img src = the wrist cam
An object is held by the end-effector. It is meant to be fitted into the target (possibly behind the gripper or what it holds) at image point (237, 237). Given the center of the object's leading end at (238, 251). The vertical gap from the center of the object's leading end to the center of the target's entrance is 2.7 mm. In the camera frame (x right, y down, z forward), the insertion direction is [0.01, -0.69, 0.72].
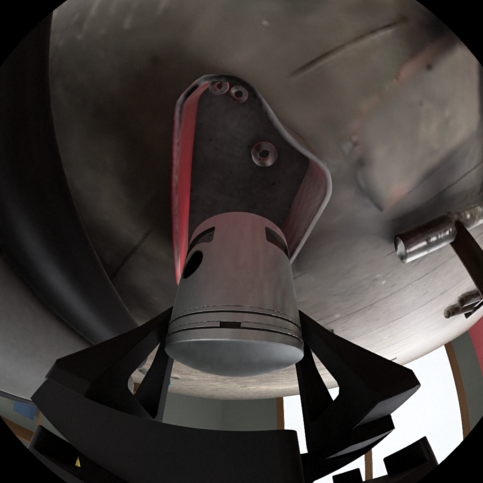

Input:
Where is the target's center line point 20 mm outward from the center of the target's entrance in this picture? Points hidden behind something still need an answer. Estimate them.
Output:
(236, 260)

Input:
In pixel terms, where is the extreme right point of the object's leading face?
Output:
(286, 253)

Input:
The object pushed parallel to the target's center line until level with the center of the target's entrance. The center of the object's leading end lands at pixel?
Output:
(238, 248)

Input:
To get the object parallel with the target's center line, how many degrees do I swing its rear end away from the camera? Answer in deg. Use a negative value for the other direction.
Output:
0

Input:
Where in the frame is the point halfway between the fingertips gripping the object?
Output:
(235, 318)

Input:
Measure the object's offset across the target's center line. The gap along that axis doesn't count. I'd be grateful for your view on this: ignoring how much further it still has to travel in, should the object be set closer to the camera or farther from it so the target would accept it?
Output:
closer

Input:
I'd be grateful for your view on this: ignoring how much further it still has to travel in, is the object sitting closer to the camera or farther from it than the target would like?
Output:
farther

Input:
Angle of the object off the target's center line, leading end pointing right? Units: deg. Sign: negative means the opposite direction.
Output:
+1
